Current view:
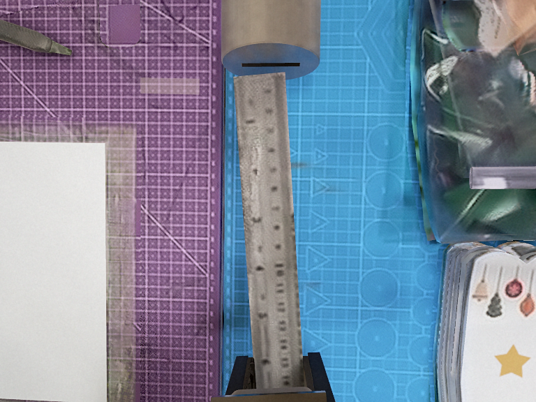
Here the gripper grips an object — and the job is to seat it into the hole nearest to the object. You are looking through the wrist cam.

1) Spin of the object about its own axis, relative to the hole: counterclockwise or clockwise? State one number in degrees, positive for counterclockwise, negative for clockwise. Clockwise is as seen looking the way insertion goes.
1.3
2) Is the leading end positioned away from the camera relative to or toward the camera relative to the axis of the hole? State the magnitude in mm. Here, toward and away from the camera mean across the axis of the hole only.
Toward, 1.5 mm
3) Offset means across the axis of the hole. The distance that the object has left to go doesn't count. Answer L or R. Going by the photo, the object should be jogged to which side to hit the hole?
R
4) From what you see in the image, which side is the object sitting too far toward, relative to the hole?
The left
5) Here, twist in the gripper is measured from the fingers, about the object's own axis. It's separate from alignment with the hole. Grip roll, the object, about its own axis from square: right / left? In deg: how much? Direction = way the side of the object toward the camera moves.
Left, 2.1 deg
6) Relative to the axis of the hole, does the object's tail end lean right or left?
Right
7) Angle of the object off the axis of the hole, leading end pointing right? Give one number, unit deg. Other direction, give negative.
-4.3
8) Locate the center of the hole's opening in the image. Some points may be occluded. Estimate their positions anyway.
(270, 64)
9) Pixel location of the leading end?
(259, 74)
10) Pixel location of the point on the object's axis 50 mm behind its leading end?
(265, 173)
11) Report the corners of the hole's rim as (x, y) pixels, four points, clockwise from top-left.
(240, 63), (300, 62), (299, 66), (242, 66)
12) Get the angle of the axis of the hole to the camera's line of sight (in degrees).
69.1 deg
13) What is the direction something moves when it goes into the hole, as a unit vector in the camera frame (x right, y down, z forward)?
[0.01, -1.00, -0.05]
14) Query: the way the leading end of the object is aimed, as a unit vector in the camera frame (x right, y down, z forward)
[-0.07, -1.00, -0.05]
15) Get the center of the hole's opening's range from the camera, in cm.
17.3 cm
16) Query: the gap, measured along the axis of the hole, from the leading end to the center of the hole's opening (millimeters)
5.6 mm
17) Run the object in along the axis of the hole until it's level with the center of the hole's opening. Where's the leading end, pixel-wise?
(259, 63)
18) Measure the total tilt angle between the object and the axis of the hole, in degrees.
4.3 deg
